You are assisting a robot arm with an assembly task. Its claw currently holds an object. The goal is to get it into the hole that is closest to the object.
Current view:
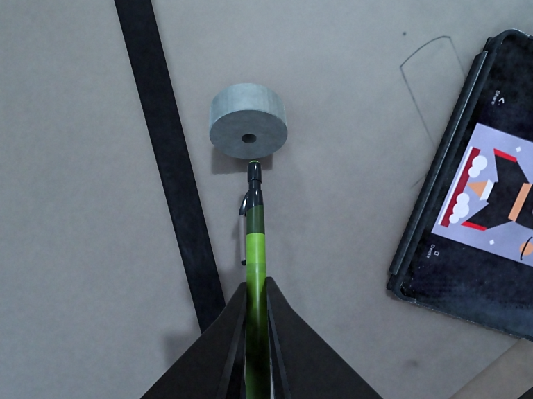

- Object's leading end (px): (254, 163)
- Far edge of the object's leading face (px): (254, 166)
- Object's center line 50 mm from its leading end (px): (255, 232)
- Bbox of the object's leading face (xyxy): [248, 159, 260, 166]
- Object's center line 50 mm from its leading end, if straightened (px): (258, 233)
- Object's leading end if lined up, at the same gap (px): (250, 161)
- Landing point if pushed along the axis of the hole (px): (253, 140)
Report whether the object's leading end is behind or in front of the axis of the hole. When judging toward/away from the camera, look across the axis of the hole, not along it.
Behind
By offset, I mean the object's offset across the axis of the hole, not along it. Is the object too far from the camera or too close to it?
Too far from the camera, by 2.1 mm.
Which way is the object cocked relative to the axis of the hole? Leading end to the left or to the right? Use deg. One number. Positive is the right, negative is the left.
1.9
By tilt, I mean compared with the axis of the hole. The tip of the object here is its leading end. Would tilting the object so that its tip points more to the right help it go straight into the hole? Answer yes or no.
no
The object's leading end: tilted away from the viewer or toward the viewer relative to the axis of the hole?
Away
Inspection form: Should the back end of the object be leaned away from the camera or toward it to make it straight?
The back end should be leaned 4.4° away from the camera.
